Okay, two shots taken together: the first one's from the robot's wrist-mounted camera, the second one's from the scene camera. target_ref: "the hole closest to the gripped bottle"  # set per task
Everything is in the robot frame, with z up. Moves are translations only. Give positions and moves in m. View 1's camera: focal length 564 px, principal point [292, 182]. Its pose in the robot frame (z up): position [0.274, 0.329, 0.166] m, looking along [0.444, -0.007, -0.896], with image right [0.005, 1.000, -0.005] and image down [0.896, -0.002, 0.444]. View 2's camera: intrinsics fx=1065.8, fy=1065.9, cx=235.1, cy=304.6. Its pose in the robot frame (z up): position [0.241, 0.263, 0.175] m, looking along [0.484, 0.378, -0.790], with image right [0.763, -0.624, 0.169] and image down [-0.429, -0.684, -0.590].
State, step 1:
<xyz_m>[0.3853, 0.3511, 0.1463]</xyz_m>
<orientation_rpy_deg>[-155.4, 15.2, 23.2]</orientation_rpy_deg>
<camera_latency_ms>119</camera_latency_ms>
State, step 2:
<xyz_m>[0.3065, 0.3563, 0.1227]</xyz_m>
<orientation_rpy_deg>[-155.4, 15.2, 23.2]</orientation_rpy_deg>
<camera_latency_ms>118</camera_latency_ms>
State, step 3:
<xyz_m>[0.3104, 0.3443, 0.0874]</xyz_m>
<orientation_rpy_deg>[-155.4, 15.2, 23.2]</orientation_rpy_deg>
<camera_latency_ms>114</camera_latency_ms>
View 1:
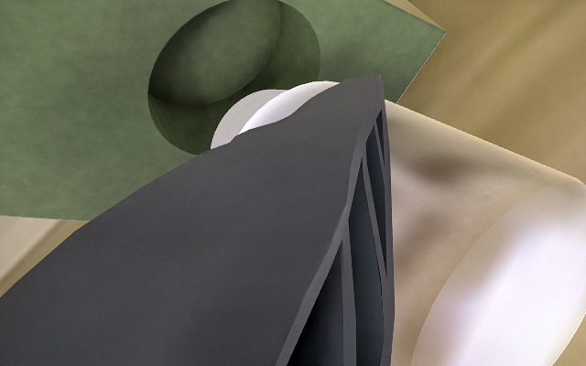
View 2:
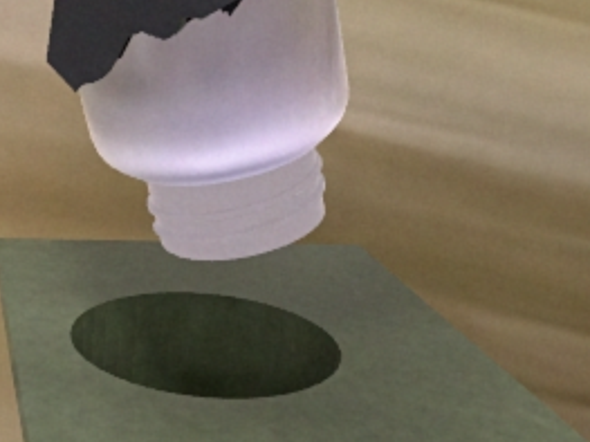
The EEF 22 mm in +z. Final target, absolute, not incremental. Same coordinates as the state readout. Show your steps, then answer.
Now at [0.3104, 0.3443, 0.0874]
Move by [0.0000, 0.0000, 0.0220]
x: 0.3104 + 0.0000 = 0.3104
y: 0.3443 + 0.0000 = 0.3443
z: 0.0874 + 0.0220 = 0.1094
Answer: [0.3104, 0.3443, 0.1094]
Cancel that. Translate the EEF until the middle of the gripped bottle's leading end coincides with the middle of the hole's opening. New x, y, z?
[0.3027, 0.3388, 0.0732]
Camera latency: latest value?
114 ms
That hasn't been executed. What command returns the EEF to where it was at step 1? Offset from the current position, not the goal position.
[0.0749, 0.0068, 0.0589]
